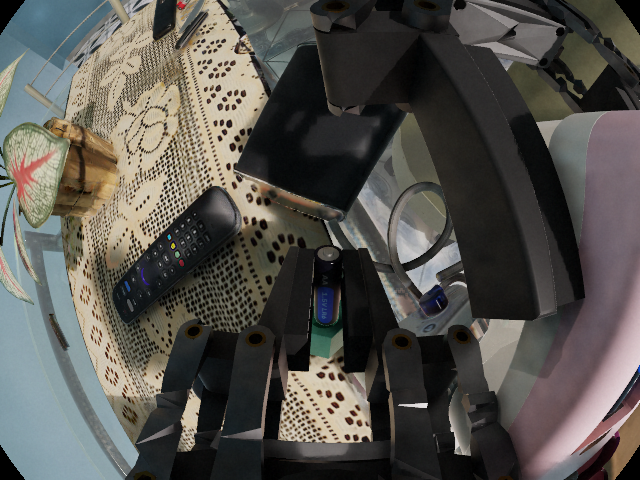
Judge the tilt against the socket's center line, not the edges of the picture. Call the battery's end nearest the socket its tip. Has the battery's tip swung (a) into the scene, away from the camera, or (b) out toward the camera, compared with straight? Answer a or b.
b

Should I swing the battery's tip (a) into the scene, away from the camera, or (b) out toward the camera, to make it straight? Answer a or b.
a

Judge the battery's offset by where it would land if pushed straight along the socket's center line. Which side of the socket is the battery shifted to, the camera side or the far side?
The camera side, 2.2 mm.

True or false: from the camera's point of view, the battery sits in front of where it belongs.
True

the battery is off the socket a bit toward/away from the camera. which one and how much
toward, 2.2 mm

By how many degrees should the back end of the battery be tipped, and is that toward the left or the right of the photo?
2°, toward the right.

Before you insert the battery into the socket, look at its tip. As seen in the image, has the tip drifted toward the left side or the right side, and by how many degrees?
The right side, 2 degrees

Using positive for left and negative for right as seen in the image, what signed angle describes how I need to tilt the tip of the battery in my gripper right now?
2°

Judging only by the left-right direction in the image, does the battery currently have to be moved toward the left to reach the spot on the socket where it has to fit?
Yes

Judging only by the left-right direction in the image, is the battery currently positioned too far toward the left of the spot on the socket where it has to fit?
No

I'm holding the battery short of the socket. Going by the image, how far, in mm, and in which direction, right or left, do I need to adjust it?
1.6 mm, left
